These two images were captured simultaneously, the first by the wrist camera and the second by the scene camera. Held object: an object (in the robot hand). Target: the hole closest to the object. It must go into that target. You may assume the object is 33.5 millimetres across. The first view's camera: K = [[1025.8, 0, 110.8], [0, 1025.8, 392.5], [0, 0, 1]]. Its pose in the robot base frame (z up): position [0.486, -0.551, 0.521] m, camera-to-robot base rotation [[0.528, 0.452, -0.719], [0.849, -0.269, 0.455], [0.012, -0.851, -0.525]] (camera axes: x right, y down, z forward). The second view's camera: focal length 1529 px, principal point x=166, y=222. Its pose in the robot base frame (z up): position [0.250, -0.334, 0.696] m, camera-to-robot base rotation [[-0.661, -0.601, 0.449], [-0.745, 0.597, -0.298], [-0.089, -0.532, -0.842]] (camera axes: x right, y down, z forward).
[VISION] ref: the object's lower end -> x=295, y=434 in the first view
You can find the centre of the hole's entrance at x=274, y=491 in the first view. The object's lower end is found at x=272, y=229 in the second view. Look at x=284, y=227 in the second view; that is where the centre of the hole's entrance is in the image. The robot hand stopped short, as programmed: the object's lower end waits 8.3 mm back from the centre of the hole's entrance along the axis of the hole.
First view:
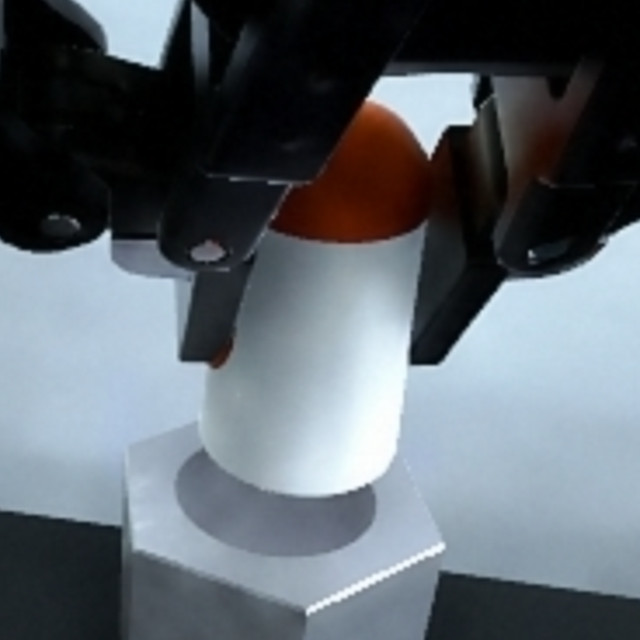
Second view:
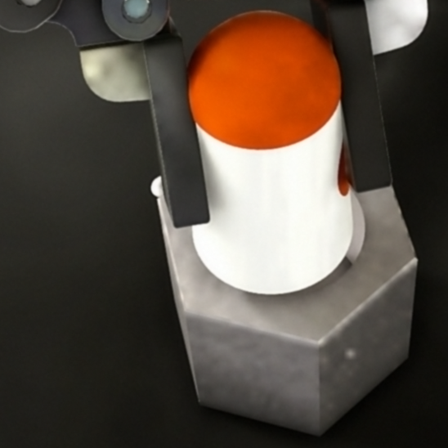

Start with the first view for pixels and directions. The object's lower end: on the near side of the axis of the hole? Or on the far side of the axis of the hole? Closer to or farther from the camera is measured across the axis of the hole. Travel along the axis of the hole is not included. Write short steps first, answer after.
The first view: leading end at x=295, y=434, hole at x=274, y=491
The second view: leading end at x=272, y=229, hole at x=284, y=227
Let g be the gap along the axis, d the offset away from the first view's camera, and s the offset to the right in the first view
s ≈ 2.3 mm
In the first view it looks 10.2 mm out along the axis: 0.8 g + 0.59 d = 10.2
In the second view it looks -0.5 mm out along the axis: 0.53 g - 0.85 d + 0.04 s = -0.5
Solving: g = 8.4 mm, d = 5.9 mm
=> far side
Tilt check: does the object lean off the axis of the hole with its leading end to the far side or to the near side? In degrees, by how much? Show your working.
If it were straight, the object would be seen about 57° from end-on
It's seen about 53° from end-on
Its tail end leans 57 - 53 = 4° to the near side, so its leading end points to the far side
=> 4° to the far side
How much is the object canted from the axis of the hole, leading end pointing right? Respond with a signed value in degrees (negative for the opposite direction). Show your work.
Leading end at x=295, y=434
50 mm back along its center line: x=334, y=162
If it were straight, that would be at x=331, y=153
The difference has a component of 3.5 px right
At about 6.97 px/mm, that's 3.5 / 6.97 = 0.5 mm
Its tail end leans asin(0.5 / 50) = 1° that way, so its leading end points left
=> -1
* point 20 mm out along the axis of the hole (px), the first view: x=286, y=393
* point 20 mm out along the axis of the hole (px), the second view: x=282, y=175
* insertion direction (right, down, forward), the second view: [0.09, 0.53, 0.84]
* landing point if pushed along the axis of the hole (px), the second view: x=273, y=250
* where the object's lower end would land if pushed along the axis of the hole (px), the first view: x=290, y=473
